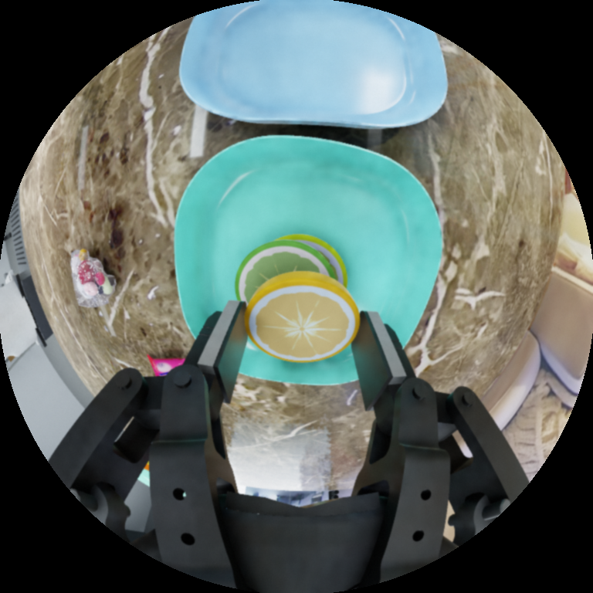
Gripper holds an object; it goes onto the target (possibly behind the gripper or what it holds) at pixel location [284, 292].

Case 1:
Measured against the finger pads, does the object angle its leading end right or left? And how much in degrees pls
left, 1°
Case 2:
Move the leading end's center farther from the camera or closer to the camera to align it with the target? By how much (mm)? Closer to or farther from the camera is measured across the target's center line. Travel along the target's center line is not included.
closer, 6.8 mm
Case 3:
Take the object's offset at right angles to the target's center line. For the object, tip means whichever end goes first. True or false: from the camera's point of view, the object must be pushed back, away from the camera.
False
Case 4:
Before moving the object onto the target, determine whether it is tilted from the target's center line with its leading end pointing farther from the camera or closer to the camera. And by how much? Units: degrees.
closer, 10°
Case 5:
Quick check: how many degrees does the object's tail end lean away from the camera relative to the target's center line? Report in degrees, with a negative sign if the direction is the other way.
10
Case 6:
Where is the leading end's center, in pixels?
[302, 316]
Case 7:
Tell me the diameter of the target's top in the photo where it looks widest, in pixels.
103 px
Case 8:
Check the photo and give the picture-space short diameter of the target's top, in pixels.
92 px
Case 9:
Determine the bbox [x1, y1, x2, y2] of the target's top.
[234, 241, 337, 334]
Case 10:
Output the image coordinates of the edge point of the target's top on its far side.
[282, 334]
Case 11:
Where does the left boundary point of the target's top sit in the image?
[234, 288]
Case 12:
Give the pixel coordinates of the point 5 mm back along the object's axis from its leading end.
[302, 324]
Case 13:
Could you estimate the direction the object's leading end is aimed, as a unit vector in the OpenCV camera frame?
[0.02, -0.60, 0.80]
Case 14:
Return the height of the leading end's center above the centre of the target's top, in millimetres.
9.2 mm
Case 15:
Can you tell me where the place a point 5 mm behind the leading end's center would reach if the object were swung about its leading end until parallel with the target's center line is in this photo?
[302, 322]
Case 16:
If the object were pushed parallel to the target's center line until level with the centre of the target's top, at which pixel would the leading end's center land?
[302, 306]
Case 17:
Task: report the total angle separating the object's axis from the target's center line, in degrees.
10°
